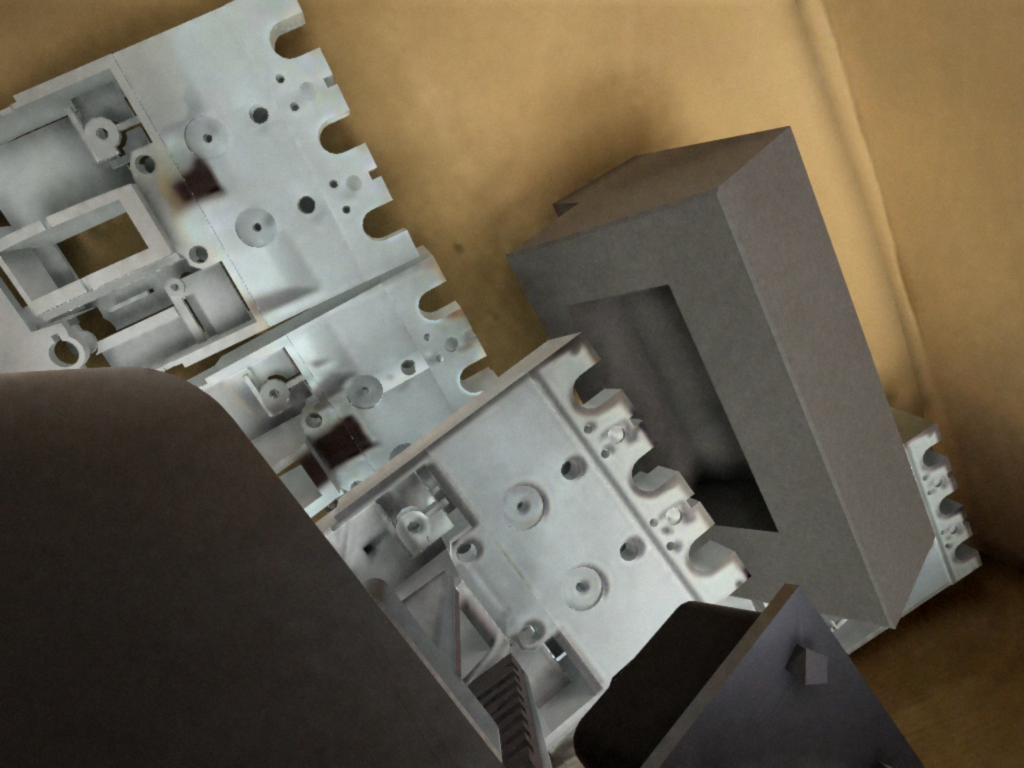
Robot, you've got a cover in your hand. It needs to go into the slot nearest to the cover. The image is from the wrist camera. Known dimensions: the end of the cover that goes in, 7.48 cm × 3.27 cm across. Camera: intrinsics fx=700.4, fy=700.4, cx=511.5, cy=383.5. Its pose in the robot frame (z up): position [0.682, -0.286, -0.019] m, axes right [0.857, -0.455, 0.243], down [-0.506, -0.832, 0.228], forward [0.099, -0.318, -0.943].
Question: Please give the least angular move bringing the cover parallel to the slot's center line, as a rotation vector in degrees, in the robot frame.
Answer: [-2, 24, -4]

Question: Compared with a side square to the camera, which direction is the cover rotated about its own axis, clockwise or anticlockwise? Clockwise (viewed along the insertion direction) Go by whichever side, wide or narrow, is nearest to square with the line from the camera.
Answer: Clockwise

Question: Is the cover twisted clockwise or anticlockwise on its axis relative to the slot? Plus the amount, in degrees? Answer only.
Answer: Anticlockwise, 13.6°

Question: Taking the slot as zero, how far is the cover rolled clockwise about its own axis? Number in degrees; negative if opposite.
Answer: -13.6

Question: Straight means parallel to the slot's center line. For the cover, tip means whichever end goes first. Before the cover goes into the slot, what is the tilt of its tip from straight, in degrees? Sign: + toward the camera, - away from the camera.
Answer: +22.7°

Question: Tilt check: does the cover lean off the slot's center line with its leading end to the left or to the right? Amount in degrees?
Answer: Right, 10.3°

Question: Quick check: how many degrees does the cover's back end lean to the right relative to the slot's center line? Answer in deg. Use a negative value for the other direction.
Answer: -10.3

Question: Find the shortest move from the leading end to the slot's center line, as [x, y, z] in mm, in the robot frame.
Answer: [-0.1, -0.1, -0.2]

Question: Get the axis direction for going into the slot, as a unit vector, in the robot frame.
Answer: [0.87, 0.00, -0.49]

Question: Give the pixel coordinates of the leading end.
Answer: [643, 450]

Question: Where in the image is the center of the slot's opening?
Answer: [670, 418]

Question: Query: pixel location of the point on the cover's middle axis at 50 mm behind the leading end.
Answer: [494, 569]

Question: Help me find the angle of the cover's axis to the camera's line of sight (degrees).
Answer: 75.8°

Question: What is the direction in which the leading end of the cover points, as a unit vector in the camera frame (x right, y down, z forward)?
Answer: [0.79, -0.59, 0.16]

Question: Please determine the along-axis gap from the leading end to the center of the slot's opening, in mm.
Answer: 15.1 mm

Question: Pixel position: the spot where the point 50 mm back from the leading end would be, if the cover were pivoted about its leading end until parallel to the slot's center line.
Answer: [528, 583]

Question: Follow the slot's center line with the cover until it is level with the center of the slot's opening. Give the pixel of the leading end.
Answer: [671, 418]

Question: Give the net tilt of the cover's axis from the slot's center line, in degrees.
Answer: 24.8°
